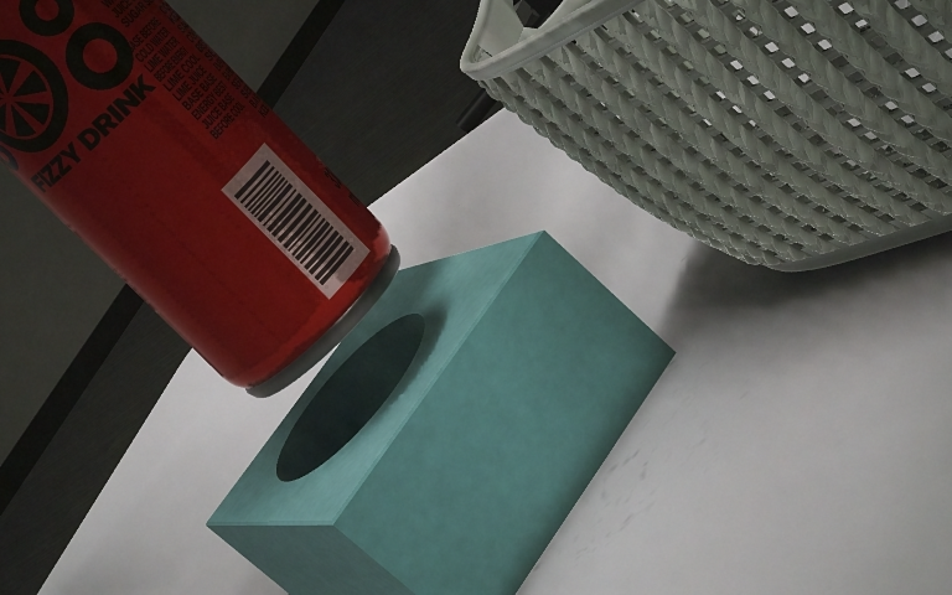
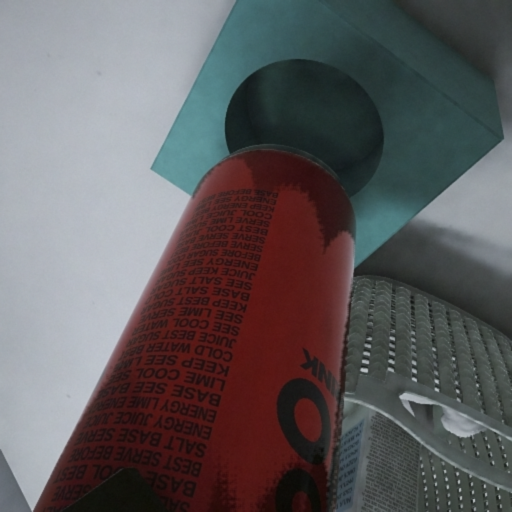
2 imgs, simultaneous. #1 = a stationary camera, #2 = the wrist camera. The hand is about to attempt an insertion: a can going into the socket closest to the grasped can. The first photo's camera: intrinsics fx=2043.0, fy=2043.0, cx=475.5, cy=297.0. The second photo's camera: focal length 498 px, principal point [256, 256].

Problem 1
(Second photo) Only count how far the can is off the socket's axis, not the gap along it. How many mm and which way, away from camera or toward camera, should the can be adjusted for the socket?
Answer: 17.3 mm toward the camera.
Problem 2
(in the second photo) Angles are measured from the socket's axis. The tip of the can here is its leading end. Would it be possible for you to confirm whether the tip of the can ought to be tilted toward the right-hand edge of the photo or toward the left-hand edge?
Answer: It ought to be tilted toward the right-hand edge.
